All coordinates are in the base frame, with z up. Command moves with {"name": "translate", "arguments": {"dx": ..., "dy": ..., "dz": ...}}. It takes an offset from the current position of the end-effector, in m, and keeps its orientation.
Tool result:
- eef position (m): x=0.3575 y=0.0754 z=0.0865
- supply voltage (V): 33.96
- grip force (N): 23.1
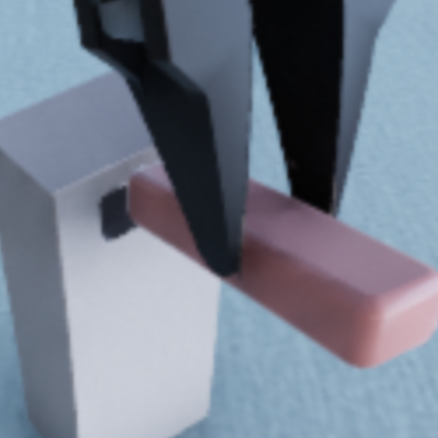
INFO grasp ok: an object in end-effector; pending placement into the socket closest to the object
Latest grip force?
23.1 N

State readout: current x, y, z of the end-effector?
x=0.3575 y=0.0754 z=0.0865

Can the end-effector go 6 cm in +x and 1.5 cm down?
{"name": "translate", "arguments": {"dx": 0.0600, "dy": 0.0000, "dz": -0.0150}}
